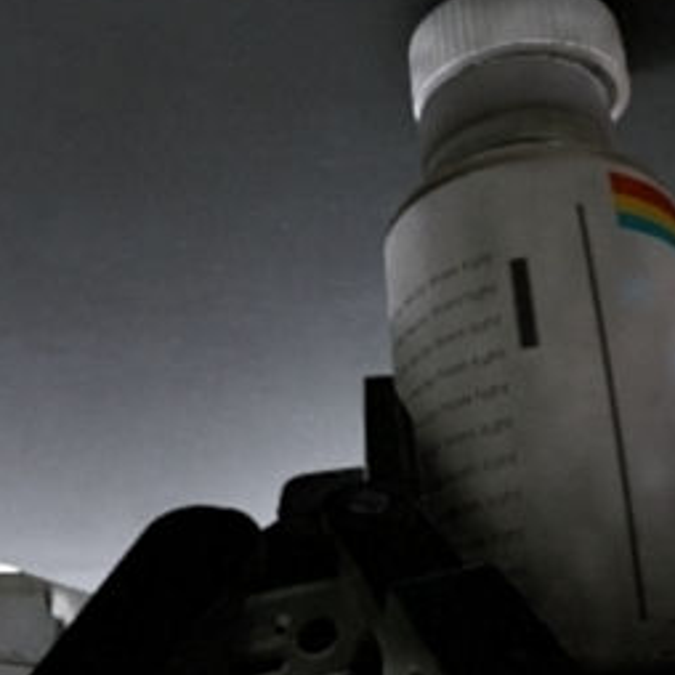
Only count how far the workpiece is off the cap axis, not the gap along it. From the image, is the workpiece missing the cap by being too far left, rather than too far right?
Yes

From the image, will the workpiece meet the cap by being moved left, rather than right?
No

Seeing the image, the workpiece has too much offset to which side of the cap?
The left

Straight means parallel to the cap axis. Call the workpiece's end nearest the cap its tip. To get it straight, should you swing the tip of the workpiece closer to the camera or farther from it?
closer

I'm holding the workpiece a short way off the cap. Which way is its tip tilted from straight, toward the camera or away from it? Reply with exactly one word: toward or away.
away

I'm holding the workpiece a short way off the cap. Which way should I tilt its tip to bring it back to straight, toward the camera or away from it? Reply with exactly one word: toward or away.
toward
